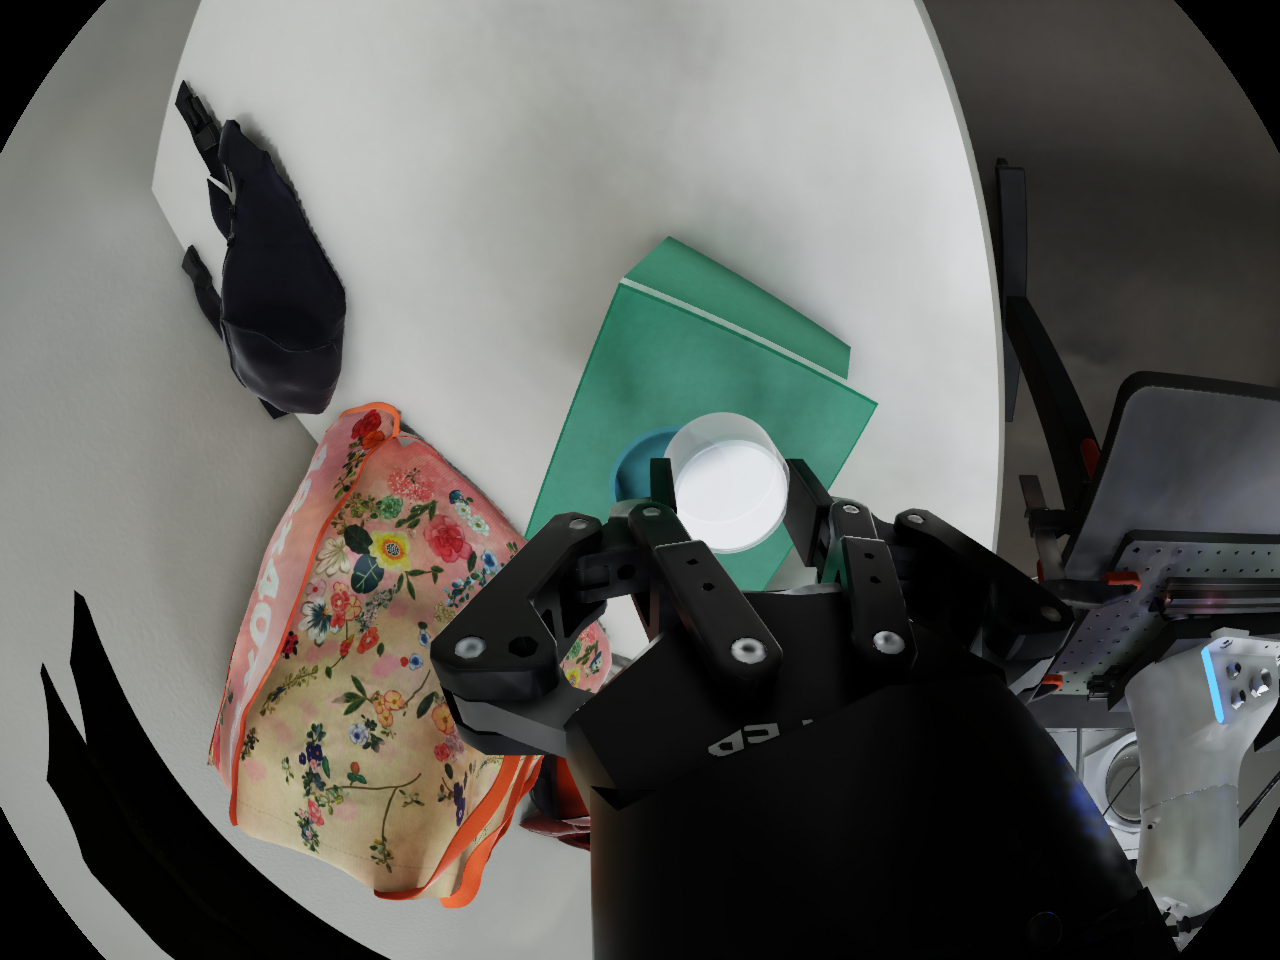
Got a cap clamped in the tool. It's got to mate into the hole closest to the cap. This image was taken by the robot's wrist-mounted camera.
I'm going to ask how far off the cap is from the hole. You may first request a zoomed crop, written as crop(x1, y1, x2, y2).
crop(600, 320, 930, 650)
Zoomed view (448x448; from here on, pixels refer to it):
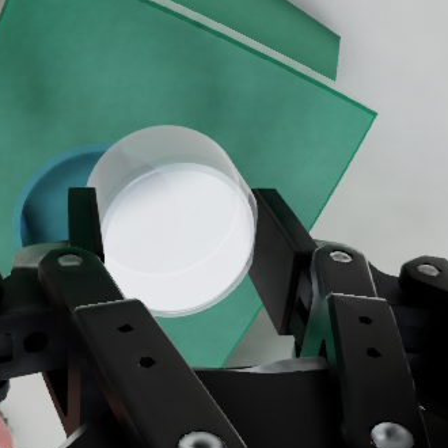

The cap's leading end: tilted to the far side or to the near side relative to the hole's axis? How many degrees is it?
Far side, 5°

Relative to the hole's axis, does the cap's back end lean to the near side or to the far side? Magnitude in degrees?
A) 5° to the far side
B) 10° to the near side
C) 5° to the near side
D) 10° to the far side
C

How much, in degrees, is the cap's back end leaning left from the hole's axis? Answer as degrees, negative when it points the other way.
-1

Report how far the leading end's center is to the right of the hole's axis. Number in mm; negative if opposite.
19.0

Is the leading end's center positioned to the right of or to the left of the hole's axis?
Right

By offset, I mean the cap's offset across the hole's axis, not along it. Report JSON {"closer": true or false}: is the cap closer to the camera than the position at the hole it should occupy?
{"closer": true}

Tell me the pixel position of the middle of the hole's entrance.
(100, 227)

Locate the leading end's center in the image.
(162, 203)

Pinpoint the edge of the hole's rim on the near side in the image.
(81, 153)

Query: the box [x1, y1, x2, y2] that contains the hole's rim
[20, 151, 179, 295]

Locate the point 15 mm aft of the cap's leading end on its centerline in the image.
(171, 224)

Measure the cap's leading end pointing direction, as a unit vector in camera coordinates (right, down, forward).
[0.00, -0.37, 0.93]

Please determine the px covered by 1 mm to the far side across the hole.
3.0

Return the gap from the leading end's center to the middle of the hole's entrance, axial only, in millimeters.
3.7 mm

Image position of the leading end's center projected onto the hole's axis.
(100, 233)

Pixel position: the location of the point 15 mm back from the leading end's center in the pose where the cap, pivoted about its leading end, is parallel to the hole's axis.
(170, 228)

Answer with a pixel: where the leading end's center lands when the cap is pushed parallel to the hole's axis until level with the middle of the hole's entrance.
(161, 198)
